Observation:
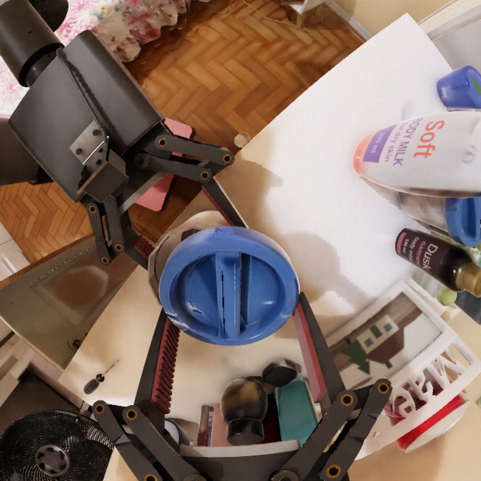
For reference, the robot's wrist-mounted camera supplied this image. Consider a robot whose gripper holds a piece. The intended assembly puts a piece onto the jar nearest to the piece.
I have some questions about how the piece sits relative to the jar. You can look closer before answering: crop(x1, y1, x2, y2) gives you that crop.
crop(130, 140, 380, 390)
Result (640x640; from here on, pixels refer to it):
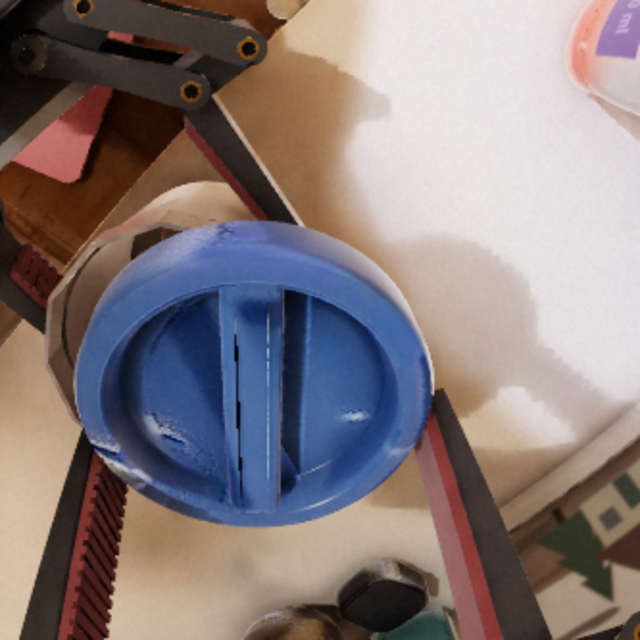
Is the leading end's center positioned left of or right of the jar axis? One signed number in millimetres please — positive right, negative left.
21.0
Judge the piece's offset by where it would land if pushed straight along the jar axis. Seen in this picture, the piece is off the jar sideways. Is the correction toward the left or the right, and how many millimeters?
Toward the left, 21.0 mm
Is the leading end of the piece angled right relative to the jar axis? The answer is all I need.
no
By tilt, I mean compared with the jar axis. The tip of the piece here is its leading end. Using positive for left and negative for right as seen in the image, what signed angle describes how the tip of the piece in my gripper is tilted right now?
3°
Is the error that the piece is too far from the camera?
No
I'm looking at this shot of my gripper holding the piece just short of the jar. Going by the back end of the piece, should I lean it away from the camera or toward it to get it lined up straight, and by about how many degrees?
Toward the camera, 9°
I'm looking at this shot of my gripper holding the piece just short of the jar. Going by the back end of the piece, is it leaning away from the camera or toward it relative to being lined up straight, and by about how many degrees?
Away from the camera, 9°
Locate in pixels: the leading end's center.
(252, 373)
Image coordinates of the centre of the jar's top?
(175, 360)
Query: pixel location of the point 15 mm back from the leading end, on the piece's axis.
(252, 410)
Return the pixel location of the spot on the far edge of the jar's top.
(158, 469)
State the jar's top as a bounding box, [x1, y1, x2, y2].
[43, 223, 315, 470]
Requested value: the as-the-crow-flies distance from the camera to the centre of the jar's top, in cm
16.8 cm
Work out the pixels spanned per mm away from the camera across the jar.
3.2
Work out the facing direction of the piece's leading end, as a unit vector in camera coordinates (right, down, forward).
[-0.04, -0.44, 0.90]
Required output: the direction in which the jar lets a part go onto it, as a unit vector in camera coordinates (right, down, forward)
[-0.02, -0.29, 0.96]
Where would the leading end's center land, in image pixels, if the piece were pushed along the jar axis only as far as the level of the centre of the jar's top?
(253, 358)
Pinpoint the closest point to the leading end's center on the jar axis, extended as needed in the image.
(170, 374)
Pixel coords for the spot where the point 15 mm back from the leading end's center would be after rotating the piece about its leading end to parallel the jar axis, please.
(251, 402)
